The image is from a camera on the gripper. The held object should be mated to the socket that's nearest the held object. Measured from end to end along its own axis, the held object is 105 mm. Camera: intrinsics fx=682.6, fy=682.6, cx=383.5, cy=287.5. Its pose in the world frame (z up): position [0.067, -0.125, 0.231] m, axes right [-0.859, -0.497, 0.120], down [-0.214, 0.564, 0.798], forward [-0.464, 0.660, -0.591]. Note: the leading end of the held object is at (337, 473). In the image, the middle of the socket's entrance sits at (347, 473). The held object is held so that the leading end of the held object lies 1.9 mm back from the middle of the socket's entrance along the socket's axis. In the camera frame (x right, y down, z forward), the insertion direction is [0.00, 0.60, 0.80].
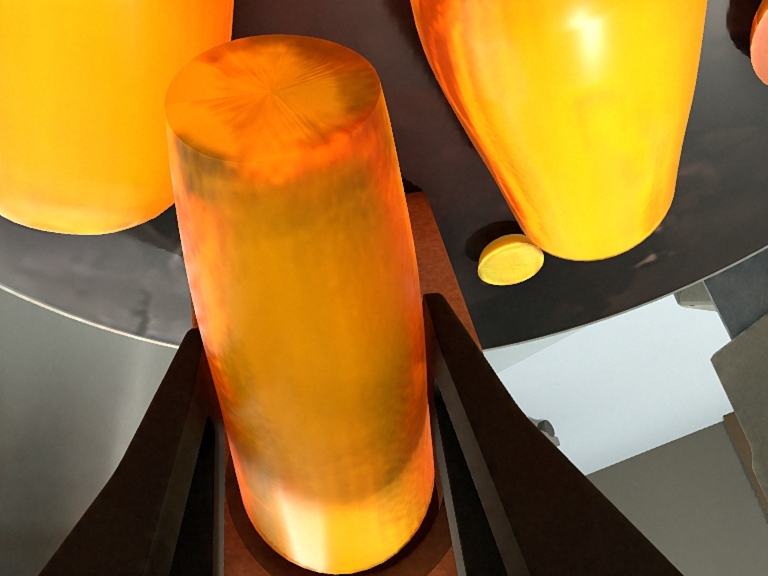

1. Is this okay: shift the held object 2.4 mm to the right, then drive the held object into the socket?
Yes. It's already straight, so go ahead.
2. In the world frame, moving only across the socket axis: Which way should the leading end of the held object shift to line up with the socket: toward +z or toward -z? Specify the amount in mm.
0.2 mm -z
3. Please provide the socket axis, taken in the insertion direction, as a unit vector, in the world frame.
[-0.50, 0.87, 0.00]
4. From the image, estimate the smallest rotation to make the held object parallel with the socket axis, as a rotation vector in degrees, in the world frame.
[-2, -1, -1]
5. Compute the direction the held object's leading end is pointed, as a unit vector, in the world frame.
[-0.51, 0.86, 0.03]
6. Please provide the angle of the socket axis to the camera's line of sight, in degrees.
21.5
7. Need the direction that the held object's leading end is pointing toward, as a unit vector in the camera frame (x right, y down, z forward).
[0.01, 0.62, 0.78]
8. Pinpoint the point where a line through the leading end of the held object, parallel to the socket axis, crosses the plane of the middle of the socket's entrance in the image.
(337, 476)
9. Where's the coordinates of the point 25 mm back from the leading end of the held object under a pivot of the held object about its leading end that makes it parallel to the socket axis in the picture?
(330, 426)
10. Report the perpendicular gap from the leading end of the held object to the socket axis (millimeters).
2.4
